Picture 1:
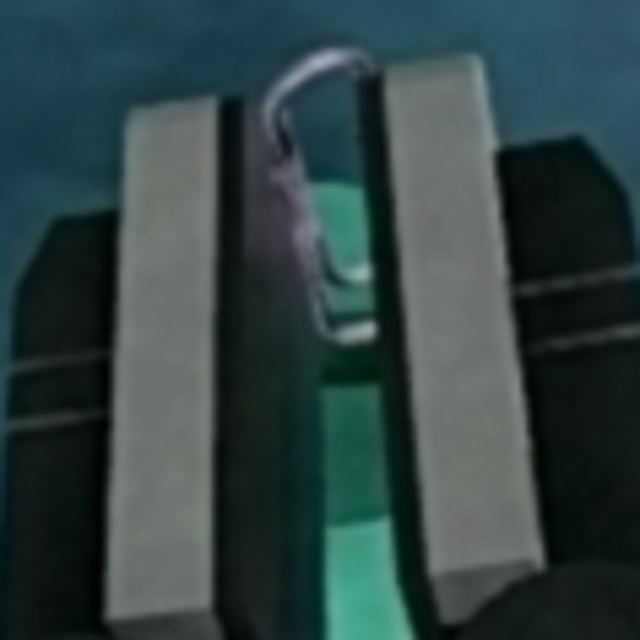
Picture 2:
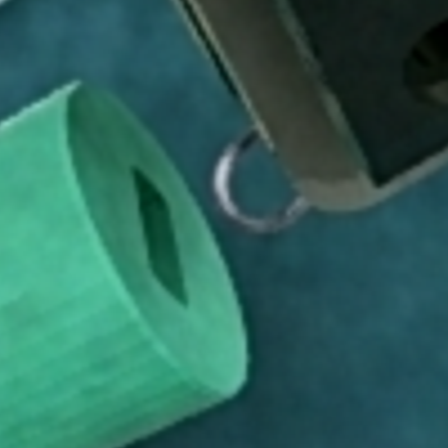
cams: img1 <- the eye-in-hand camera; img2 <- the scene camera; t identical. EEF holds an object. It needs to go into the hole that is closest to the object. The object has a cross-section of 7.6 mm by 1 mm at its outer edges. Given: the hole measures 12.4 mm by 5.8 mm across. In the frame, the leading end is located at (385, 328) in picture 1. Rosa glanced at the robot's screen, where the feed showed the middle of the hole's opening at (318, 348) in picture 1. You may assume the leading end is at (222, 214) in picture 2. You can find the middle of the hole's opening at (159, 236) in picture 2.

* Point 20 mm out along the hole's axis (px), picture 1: (335, 162)
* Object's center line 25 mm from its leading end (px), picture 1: (313, 104)
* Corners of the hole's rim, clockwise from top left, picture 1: (220, 313), (410, 310), (417, 384), (224, 387)
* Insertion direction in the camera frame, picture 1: [-0.08, 0.61, 0.79]
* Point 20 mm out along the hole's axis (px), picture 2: (397, 114)
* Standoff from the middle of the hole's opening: 6.4 mm
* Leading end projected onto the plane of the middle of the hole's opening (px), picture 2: (148, 252)
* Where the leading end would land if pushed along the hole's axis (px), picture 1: (379, 383)
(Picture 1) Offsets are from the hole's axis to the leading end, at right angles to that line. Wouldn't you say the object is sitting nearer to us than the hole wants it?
Yes
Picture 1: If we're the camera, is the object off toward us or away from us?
toward us
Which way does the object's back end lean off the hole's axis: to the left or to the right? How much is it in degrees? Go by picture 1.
Left, 12.8°
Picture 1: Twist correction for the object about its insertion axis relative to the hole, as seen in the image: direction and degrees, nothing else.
clockwise 23.5°
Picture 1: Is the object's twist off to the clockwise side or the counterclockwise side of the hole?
counterclockwise
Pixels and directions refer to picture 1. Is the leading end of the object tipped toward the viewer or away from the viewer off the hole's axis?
Away
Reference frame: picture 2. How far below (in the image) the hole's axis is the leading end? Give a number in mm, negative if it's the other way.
0.7
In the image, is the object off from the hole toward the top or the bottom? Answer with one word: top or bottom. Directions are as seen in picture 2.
bottom
